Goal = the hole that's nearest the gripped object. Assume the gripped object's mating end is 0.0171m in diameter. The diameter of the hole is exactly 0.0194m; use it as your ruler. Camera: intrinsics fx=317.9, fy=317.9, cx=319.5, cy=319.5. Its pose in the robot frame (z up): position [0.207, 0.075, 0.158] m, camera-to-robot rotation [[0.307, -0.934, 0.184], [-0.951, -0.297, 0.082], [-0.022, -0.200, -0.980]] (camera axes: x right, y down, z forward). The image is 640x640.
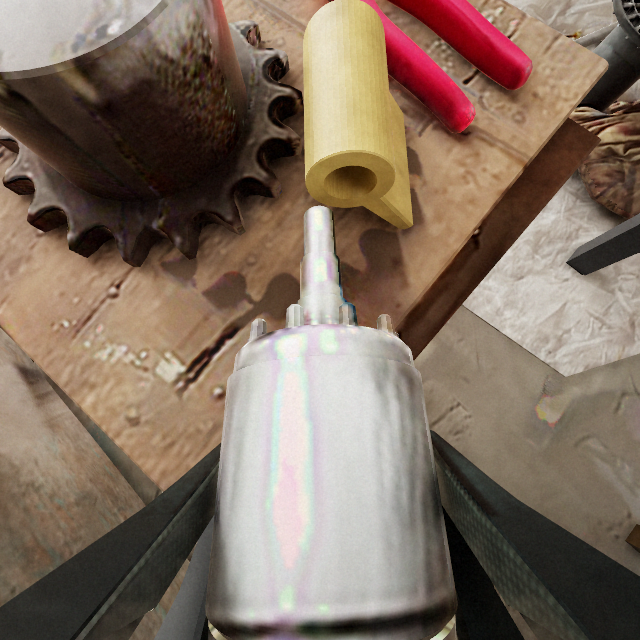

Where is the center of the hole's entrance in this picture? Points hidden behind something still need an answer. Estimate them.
(350, 183)

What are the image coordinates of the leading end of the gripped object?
(319, 215)

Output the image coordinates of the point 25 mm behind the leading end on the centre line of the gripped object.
(320, 272)

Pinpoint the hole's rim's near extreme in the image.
(350, 165)

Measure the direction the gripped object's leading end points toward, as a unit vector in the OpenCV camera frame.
[-0.03, -0.91, 0.42]

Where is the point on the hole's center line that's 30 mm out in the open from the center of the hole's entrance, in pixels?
(353, 261)

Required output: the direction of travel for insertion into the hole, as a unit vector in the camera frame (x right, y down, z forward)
[-0.02, -0.98, 0.20]

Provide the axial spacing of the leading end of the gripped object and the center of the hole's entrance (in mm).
9.8 mm

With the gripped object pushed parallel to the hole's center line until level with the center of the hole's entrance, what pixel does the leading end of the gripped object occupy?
(318, 191)

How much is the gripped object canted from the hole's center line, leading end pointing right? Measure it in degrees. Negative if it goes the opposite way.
-1

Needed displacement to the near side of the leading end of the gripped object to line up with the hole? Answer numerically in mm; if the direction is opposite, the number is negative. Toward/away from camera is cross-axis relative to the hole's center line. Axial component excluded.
3.7

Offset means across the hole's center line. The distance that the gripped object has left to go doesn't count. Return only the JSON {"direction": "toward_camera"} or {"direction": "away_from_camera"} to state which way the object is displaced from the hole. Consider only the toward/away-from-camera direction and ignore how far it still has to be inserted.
{"direction": "away_from_camera"}

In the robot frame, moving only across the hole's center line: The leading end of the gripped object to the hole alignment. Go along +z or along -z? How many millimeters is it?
+z, 4.2 mm

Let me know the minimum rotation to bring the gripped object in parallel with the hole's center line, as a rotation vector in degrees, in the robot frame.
[4, -12, 0]

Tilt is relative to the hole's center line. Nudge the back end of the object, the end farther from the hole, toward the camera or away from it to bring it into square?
Away from it

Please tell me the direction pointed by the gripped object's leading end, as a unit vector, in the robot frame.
[0.92, 0.33, -0.23]

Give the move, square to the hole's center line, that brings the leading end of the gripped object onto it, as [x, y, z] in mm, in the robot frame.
[3.8, -10.9, 4.2]
